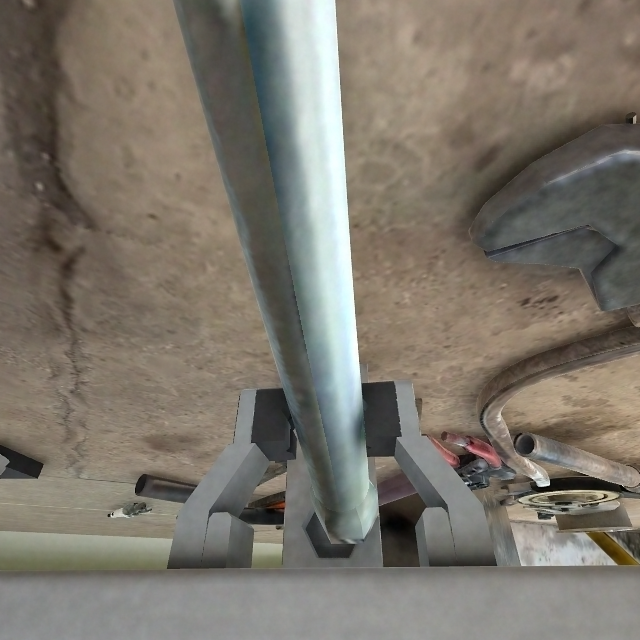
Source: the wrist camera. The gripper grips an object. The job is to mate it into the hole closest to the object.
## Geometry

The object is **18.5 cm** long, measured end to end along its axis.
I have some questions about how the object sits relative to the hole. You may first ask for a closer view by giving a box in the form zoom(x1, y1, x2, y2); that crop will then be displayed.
zoom(250, 400, 460, 610)
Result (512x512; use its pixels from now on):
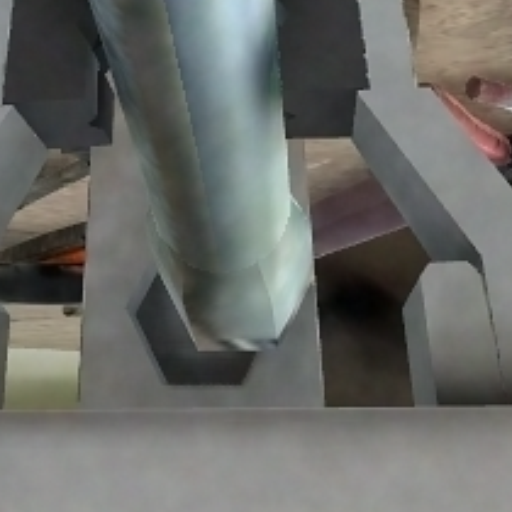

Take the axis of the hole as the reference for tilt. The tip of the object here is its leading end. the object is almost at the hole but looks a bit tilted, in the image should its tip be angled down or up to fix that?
its tip should be angled up.

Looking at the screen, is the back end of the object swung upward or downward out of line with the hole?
upward
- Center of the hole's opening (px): [200, 306]
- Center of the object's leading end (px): [237, 279]
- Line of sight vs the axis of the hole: 8.7°
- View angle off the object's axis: 21.5°
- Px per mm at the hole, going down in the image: 5.6

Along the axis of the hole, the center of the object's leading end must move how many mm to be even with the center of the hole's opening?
Unclear when looking along the axis: about 9 to 31 mm. A look from the side would help.
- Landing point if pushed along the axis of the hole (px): [246, 300]
